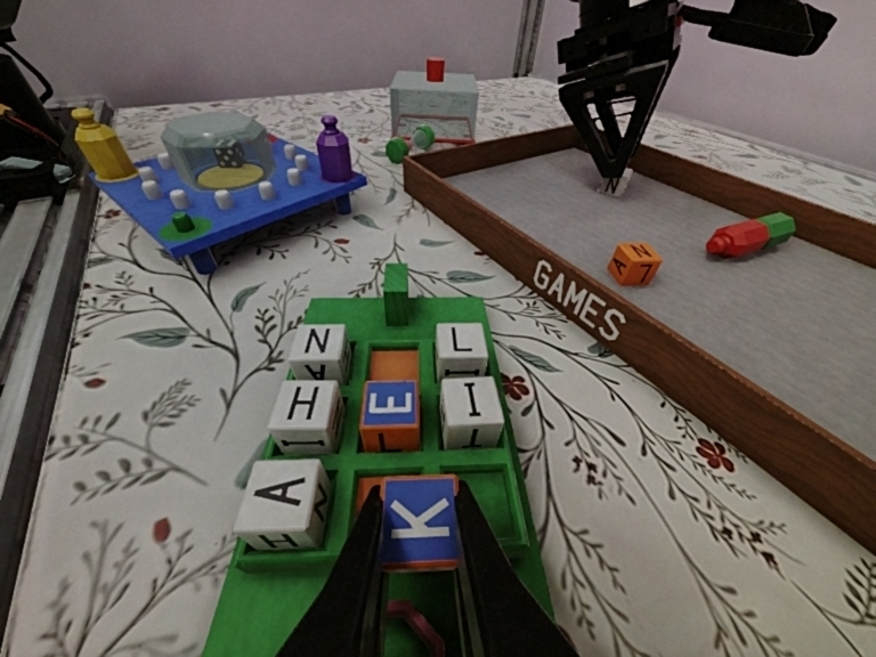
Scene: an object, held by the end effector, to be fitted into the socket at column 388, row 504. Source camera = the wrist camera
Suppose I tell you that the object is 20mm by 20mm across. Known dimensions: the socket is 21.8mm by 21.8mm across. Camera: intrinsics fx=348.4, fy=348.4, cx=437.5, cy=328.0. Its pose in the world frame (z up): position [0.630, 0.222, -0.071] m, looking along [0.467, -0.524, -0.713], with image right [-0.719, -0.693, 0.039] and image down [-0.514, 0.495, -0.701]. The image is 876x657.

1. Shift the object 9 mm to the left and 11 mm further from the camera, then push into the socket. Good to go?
Not yet. Swing the object's top 7.3° further from the camera, pivoting on its bottom. Then make that move, and slide it straight in.

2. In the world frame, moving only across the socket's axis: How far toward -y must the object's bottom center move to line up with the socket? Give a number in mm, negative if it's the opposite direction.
-1

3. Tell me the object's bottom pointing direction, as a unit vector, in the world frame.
[0.09, -0.09, -0.99]

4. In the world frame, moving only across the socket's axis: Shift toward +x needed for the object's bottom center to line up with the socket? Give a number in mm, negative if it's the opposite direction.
14

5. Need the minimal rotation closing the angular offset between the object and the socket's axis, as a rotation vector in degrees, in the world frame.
[5, 5, 0]

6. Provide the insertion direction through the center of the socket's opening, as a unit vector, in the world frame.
[0.00, 0.00, -1.00]

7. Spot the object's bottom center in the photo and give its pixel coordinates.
[420, 529]

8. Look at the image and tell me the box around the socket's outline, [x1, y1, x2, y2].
[346, 467, 425, 548]

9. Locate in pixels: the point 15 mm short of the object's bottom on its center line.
[420, 521]

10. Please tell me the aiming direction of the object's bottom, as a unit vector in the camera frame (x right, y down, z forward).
[-0.04, 0.60, 0.80]

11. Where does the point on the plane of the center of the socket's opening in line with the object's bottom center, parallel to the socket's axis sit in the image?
[420, 537]

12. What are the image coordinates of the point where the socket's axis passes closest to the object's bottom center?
[386, 494]

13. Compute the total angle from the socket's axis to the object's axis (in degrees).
7.4
